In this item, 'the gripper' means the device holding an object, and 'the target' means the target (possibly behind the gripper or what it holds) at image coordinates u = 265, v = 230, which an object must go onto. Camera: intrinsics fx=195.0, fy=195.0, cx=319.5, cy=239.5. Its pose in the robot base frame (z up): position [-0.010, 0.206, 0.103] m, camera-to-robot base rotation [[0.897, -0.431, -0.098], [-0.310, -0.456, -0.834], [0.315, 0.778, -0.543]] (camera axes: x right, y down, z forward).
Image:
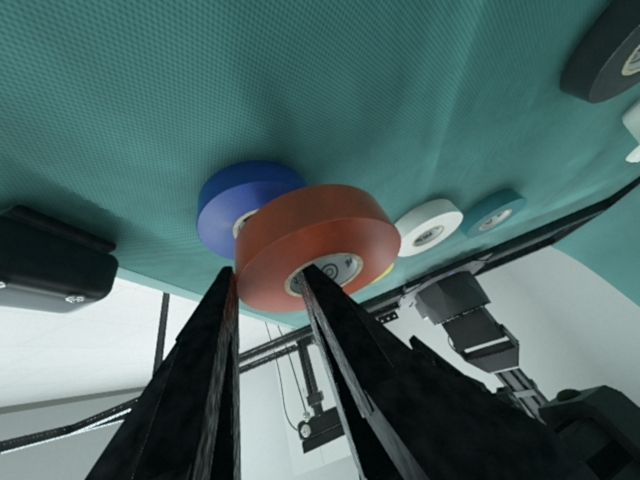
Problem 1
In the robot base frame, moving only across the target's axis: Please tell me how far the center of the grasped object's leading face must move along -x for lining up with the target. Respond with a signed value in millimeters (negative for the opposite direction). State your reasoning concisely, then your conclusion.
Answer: Move right ≈ -23.6 mm, along [0.95, -0.30, 0.00]
Move farther from the camera ≈ 12.2 mm, along [-0.30, -0.95, 0.00]
x: -23.6 × 0.95 + 12.2 × -0.3 = -26.1 mm
=> +26.1
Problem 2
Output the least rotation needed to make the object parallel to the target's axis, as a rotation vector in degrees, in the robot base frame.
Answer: [3, 0, 0]
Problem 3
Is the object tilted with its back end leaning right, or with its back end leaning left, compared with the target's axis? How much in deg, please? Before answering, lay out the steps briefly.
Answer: Leading end at (313, 245)
10 mm back along its center line: (319, 261)
If it were straight, that would be at (319, 261)
The difference has a component of 0.4 px left
At about 2.05 px/mm, that's 0.4 / 2.05 = 0.2 mm
Its back end leans asin(0.2 / 10) = 1° that way, so its leading end points right
=> left, 1°
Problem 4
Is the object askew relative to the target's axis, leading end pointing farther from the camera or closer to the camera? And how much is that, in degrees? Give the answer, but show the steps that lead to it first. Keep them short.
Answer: If it were straight, the object would be seen about 58° from end-on
It's seen about 55° from end-on
Its back end leans 58 - 55 = 3° closer to the camera, so its leading end points farther from the camera
=> farther, 3°
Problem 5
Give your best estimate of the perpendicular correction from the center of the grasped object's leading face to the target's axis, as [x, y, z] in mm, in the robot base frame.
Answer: [-26.2, -4.6, 0.0]
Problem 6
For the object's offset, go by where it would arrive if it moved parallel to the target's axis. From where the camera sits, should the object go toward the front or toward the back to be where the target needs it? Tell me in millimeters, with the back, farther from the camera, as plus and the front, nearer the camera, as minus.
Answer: +12.2 mm
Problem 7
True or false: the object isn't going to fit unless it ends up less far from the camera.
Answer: False
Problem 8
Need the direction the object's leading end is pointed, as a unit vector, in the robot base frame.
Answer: [0.01, -0.05, -1.00]
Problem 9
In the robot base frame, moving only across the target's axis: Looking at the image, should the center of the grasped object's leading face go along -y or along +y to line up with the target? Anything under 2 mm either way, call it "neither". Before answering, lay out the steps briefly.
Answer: Move right ≈ -23.6 mm, along [0.95, -0.30, 0.00]
Move farther from the camera ≈ 12.2 mm, along [-0.30, -0.95, 0.00]
y: -23.6 × -0.3 + 12.2 × -0.95 = -4.5 mm
=> -y
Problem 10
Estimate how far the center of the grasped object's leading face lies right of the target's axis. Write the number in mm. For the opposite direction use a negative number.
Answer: +23.6
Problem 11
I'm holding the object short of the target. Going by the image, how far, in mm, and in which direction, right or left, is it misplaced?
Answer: 23.6 mm, right
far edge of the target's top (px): (277, 258)
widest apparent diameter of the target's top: 124 px
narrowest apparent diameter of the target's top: 80 px
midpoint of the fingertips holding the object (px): (266, 271)
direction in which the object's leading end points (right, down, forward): [-0.29, -0.76, 0.58]
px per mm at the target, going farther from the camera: 1.1
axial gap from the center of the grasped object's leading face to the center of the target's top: 28.7 mm
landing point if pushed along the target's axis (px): (299, 207)
